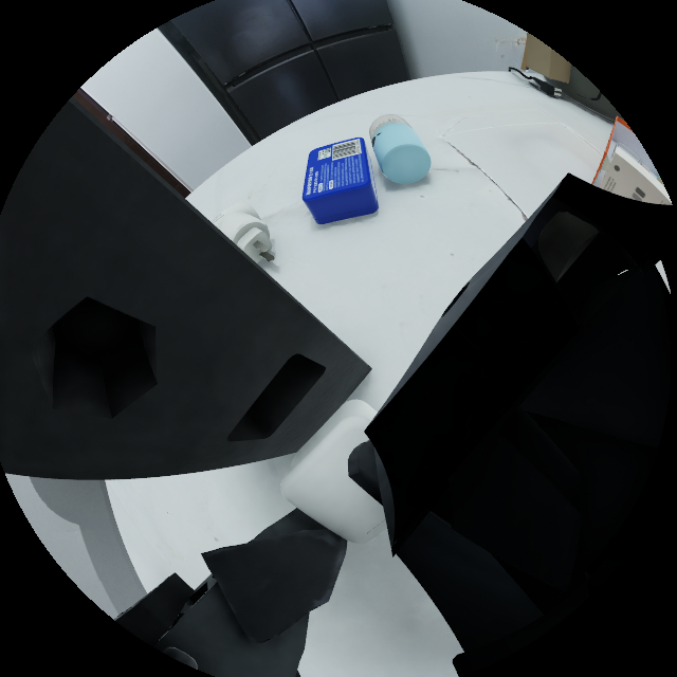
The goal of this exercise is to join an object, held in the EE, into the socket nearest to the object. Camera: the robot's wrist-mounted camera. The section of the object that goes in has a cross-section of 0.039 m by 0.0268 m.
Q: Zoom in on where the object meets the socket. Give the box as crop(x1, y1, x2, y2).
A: crop(170, 290, 380, 500)
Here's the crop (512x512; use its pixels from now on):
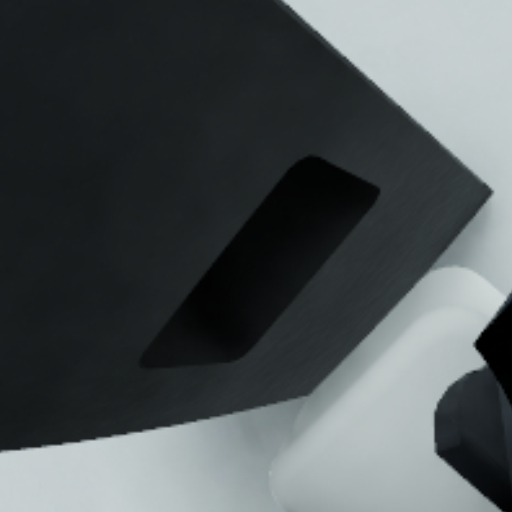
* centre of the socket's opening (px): [265, 276]
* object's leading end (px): [354, 363]
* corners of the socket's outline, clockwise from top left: [304, 149], [385, 190], [241, 361], [130, 370]
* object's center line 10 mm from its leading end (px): [408, 407]
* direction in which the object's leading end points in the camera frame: [-0.75, -0.66, 0.06]
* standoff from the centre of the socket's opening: 18.5 mm
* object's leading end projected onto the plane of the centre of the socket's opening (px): [270, 274]
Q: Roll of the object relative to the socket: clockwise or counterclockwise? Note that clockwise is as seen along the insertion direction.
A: counterclockwise
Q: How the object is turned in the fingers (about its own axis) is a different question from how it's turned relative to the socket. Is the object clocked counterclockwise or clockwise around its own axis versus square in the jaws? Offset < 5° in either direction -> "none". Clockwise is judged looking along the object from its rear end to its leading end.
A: none
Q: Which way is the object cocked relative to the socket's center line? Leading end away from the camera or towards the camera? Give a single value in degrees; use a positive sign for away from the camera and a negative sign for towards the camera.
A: -21
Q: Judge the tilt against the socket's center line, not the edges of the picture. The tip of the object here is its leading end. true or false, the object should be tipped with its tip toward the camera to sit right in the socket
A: false
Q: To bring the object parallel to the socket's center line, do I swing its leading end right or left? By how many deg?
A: 6° right
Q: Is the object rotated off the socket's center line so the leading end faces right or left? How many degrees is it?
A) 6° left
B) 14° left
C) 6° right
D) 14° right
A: A
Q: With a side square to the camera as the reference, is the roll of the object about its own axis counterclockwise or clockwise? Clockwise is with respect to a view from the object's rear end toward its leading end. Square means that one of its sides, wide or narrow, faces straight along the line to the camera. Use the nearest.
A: counterclockwise
